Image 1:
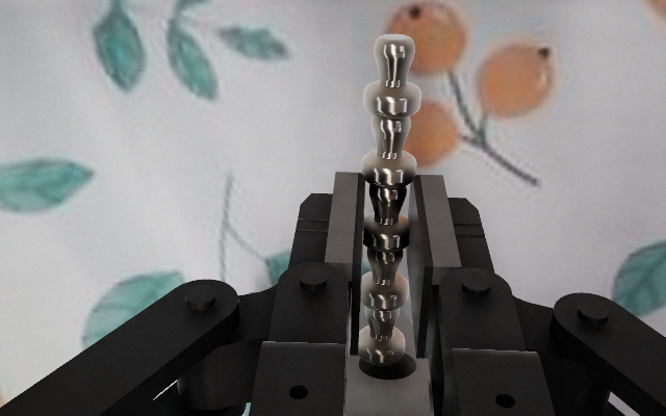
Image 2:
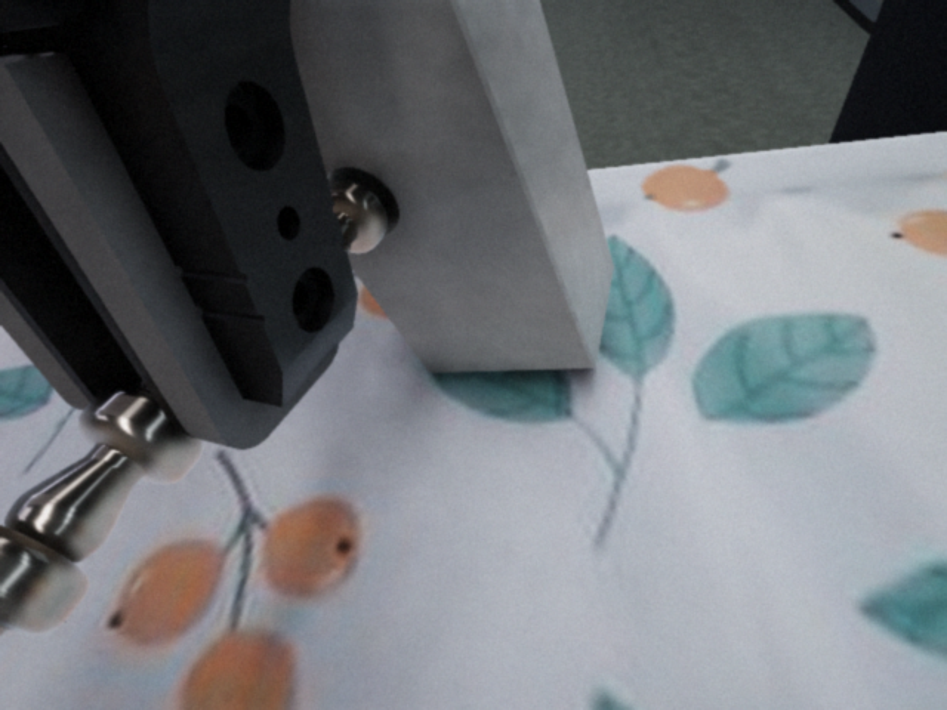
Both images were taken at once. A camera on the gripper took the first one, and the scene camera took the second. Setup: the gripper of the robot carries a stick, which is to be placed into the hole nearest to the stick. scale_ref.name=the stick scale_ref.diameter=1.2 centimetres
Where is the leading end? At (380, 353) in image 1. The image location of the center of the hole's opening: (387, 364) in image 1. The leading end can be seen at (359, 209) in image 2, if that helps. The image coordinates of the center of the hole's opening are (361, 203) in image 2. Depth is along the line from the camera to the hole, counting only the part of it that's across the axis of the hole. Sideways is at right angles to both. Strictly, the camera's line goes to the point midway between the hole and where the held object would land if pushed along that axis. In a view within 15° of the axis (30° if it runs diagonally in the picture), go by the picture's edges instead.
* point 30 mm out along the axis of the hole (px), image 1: (389, 253)
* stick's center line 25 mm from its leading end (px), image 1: (384, 266)
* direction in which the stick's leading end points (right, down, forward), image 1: [-0.01, 0.90, 0.44]
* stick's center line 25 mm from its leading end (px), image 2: (276, 297)
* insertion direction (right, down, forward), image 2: [0.28, -0.77, 0.57]
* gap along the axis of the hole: 3.9 mm
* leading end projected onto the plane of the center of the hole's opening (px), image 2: (368, 196)
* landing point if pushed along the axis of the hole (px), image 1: (379, 367)
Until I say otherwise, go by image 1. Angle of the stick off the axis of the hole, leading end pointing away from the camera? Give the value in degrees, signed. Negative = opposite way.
+7
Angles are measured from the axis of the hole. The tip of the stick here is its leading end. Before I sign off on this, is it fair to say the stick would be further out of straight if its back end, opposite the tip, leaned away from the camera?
No
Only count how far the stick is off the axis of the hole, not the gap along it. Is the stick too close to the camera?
Yes.
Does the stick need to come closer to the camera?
No.
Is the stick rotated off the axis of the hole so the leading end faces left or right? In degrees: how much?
1° left
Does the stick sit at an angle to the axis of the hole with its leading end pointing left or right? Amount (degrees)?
1° left
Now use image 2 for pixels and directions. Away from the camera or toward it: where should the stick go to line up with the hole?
Away from it
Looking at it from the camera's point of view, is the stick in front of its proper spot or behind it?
front
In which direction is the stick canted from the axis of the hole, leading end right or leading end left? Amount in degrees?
6° right
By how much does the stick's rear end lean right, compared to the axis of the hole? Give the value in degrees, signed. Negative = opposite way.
-6
